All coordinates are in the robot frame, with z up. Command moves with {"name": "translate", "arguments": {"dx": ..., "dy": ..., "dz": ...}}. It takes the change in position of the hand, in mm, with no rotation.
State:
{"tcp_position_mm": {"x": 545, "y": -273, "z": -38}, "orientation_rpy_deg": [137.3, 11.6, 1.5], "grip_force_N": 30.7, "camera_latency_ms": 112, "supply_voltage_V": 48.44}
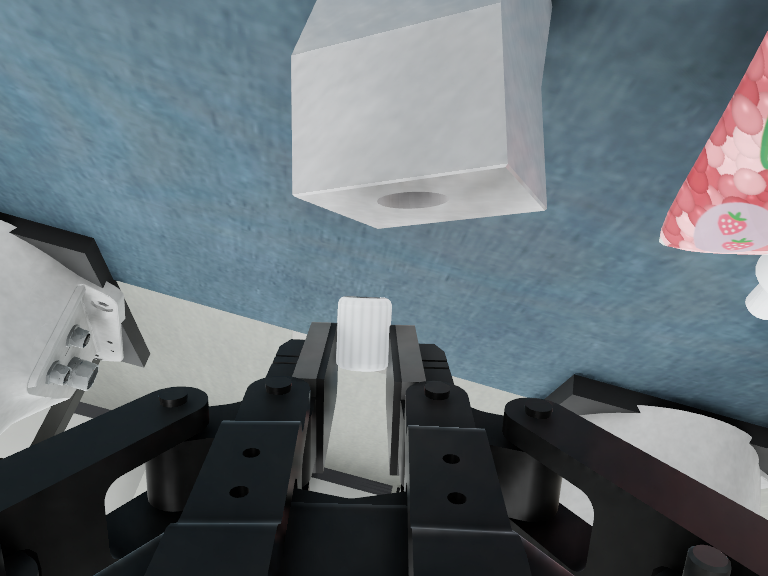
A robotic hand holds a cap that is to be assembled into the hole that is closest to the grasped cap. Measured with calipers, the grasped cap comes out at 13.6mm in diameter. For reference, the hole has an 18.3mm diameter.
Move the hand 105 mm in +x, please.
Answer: {"name": "translate", "arguments": {"dx": 105, "dy": 0, "dz": 0}}
